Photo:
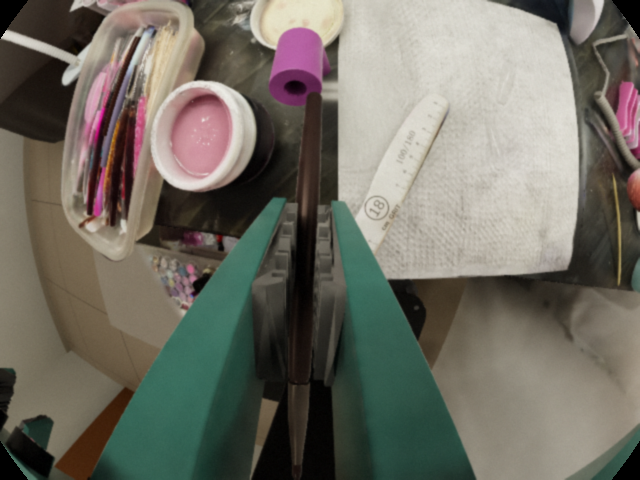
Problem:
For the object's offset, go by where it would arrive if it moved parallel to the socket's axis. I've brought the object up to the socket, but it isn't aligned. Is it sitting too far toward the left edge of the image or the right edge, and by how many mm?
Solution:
The right edge, 8.3 mm

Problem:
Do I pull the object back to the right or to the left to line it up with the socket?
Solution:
left

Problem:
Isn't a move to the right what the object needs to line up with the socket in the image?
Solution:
No

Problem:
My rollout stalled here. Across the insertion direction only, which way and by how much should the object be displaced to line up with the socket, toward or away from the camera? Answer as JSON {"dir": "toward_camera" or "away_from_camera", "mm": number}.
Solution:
{"dir": "away_from_camera", "mm": 3.2}

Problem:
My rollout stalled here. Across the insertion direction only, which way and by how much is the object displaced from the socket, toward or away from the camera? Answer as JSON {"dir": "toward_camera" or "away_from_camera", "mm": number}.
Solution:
{"dir": "toward_camera", "mm": 3.2}

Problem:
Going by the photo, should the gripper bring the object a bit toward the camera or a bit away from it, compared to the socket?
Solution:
A bit away from the camera, 3.2 mm.

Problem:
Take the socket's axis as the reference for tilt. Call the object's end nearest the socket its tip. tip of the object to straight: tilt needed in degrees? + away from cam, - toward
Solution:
+6°
